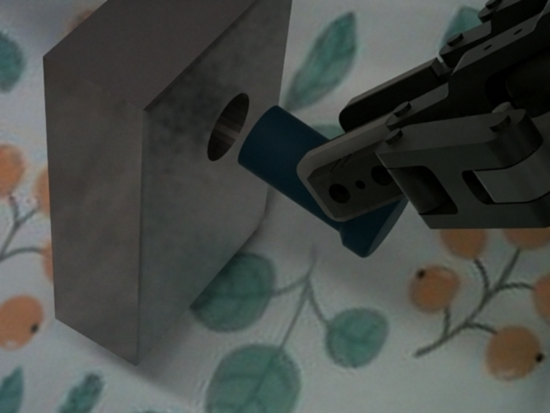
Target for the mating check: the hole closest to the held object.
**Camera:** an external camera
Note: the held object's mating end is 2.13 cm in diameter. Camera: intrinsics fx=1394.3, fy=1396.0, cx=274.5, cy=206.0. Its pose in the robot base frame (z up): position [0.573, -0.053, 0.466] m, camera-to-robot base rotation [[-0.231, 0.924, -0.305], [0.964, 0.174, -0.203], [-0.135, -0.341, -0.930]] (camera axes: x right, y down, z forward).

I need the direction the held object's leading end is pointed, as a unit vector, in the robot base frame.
[-0.38, -0.92, 0.11]
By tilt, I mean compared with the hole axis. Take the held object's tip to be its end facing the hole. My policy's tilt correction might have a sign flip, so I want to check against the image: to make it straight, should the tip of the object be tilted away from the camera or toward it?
The tip should be tilted away from the camera.
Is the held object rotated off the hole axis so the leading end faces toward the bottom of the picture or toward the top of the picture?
up
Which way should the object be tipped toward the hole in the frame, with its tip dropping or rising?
dropping
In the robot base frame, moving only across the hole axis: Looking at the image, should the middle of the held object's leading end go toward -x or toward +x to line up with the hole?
+x
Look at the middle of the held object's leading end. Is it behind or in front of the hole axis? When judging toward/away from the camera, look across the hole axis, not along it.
behind
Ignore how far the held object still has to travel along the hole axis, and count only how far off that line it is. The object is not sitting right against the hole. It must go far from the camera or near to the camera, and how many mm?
Near to the camera, by 1.6 mm.
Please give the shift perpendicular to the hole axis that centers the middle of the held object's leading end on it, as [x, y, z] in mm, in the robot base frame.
[2.4, -0.8, 0.9]
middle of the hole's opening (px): [228, 127]
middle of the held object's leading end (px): [257, 134]
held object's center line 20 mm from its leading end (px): [311, 170]
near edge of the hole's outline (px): [216, 121]
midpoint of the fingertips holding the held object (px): [356, 154]
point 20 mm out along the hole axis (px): [284, 156]
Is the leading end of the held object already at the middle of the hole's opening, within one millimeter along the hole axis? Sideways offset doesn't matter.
no
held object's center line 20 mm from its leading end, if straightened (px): [314, 163]
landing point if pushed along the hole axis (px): [233, 121]
